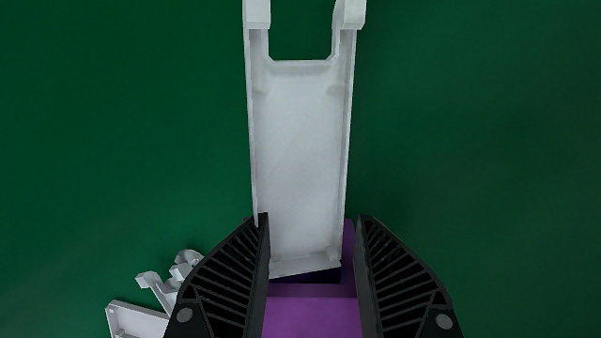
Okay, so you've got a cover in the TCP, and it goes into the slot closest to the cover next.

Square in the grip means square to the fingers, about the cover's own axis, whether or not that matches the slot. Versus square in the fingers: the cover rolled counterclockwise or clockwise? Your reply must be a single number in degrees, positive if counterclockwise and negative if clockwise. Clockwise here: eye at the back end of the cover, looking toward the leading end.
+17
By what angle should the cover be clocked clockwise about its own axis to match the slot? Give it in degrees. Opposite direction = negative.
+15
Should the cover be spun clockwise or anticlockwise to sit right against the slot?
clockwise
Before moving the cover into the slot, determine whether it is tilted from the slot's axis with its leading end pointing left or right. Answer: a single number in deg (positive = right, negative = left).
0
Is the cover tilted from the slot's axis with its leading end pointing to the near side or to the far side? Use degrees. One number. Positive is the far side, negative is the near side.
0
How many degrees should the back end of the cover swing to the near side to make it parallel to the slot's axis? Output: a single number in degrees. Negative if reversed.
0
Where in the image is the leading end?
(299, 266)
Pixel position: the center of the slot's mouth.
(297, 274)
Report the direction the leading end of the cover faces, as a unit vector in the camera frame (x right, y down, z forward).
[-0.01, 0.92, 0.40]
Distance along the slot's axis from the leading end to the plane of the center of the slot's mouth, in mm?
3.9 mm
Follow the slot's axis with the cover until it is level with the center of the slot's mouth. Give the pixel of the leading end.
(299, 273)
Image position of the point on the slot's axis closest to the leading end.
(297, 267)
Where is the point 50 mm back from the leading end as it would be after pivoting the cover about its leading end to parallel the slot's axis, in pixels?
(301, 160)
